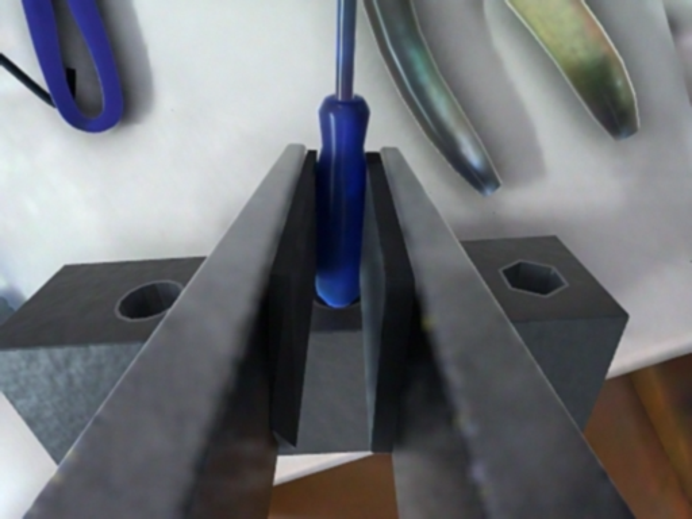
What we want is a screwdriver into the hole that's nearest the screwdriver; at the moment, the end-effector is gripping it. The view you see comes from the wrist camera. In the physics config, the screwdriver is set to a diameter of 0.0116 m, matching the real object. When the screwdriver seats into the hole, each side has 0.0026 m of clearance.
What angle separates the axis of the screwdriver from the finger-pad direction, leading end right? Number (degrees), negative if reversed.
0
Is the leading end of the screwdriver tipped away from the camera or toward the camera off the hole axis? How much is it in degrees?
9° away
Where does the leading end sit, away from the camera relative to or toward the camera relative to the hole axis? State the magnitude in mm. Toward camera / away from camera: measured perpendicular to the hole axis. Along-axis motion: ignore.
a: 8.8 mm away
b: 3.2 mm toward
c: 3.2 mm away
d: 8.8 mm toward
d
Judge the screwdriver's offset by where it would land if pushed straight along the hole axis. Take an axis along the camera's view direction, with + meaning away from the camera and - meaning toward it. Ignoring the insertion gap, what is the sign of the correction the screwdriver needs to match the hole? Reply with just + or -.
+
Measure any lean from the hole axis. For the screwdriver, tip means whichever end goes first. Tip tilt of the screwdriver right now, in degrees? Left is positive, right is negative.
+5°
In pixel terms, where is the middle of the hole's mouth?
(339, 288)
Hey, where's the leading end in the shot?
(338, 295)
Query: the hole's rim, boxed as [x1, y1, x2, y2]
[309, 271, 369, 307]
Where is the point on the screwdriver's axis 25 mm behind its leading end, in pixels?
(341, 215)
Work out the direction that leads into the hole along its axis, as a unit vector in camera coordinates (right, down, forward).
[0.06, 0.84, 0.53]
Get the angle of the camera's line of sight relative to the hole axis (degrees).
54
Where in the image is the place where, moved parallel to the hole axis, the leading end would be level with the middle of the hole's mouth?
(339, 308)
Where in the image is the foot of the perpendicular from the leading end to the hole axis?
(338, 276)
